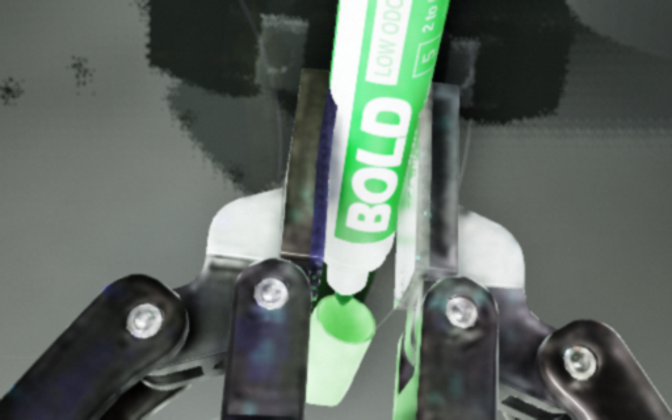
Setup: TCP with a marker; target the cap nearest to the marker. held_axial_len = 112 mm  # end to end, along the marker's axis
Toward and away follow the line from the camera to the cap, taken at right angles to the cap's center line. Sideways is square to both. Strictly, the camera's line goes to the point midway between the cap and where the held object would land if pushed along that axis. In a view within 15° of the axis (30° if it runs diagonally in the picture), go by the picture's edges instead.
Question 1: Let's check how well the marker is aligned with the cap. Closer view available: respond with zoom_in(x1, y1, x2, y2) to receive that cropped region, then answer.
zoom_in(270, 180, 430, 340)
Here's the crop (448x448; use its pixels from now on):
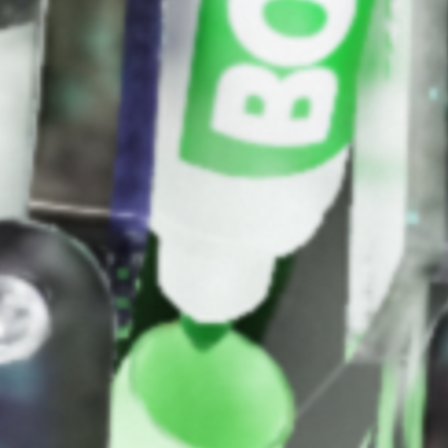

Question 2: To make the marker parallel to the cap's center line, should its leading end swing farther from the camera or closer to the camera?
closer

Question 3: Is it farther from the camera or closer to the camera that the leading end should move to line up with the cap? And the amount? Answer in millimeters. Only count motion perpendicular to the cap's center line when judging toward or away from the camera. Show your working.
Leading end at (201, 344), cap at (211, 389)
Gap along the axis ≈ 3.1 mm
Pushed straight in, it lands at (190, 368)
Its miss has a component of 8.9 px farther from the camera
Scale that way ≈ 8.42 px/mm
Offset = 8.9 / 8.42 = 1.1 mm
Answer: 1.1 mm closer

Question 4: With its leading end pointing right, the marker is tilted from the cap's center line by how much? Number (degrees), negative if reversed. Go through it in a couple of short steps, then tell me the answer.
Leading end at (201, 344)
30 mm back along its center line: (244, 91)
If it were straight, that would be at (331, 92)
The difference has a component of 76.5 px left
At about 13.31 px/mm, that's 76.5 / 13.31 = 5.7 mm
Its back end leans asin(5.7 / 30) = 11° that way, so its leading end points right
Answer: 11

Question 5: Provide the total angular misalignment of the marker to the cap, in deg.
13
